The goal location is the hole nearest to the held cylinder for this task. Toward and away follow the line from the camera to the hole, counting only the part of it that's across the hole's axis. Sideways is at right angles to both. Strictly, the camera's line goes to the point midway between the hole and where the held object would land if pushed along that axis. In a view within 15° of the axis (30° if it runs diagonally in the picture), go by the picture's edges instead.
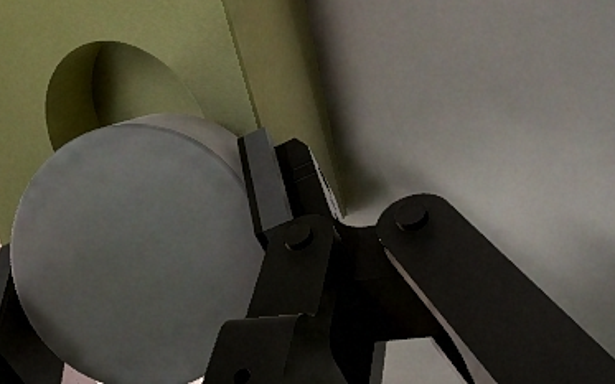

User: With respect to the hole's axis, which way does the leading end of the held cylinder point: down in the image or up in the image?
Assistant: down

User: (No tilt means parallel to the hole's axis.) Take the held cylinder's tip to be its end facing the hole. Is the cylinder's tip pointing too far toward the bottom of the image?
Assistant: Yes

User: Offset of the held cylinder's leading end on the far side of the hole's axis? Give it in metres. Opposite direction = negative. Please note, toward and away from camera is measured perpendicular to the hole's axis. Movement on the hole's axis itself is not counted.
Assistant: -0.0074

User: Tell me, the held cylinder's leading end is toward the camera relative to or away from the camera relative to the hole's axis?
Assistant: toward

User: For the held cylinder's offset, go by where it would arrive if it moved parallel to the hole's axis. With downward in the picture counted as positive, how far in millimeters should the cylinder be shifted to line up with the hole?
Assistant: -24.6 mm

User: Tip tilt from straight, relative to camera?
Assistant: 27° away from the camera.

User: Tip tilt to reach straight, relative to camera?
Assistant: 27° toward the camera.

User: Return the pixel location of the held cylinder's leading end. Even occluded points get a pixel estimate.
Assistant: [171, 221]

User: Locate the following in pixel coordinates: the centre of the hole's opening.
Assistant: [124, 137]

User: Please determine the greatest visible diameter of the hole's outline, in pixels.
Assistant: 202 px

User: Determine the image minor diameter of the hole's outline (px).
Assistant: 148 px

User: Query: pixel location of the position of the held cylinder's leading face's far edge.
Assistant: [89, 283]

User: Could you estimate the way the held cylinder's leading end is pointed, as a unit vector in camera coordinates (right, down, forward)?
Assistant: [0.21, 0.01, 0.98]

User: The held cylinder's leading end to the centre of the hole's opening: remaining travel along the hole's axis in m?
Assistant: 0.0130 m

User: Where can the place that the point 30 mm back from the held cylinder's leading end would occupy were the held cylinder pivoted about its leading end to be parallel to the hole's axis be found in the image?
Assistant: [100, 287]

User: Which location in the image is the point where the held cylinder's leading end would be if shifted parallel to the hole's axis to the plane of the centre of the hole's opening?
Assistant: [197, 197]
